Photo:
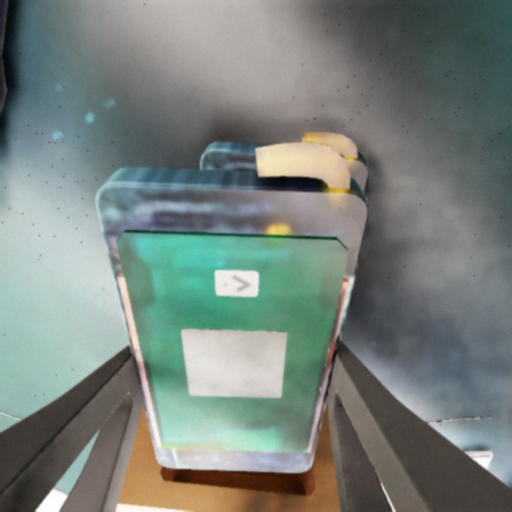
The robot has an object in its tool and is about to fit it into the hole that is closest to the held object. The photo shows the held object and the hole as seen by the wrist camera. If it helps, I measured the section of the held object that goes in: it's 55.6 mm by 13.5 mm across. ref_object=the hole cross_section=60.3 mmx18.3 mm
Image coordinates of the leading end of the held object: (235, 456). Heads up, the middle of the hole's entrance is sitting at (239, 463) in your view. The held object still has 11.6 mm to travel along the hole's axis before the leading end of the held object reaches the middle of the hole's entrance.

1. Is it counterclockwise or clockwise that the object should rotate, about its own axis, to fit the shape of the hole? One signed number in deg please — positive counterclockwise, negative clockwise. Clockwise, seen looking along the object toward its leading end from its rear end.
-3
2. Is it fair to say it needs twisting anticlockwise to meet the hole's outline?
No
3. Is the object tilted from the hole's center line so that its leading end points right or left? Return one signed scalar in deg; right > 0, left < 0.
1
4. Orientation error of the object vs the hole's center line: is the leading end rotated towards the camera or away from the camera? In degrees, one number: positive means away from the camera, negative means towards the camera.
0
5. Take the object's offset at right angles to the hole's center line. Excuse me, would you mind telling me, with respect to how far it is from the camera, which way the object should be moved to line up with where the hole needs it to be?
Farther from the camera
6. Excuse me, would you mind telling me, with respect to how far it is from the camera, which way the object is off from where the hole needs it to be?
Too near the camera
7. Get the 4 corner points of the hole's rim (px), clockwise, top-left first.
(171, 434), (313, 448), (315, 496), (158, 480)
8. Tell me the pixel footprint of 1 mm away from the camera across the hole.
2.6
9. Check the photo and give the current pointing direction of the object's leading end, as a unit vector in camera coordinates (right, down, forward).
[-0.03, 0.83, 0.56]
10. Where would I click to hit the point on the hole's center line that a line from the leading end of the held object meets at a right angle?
(239, 448)
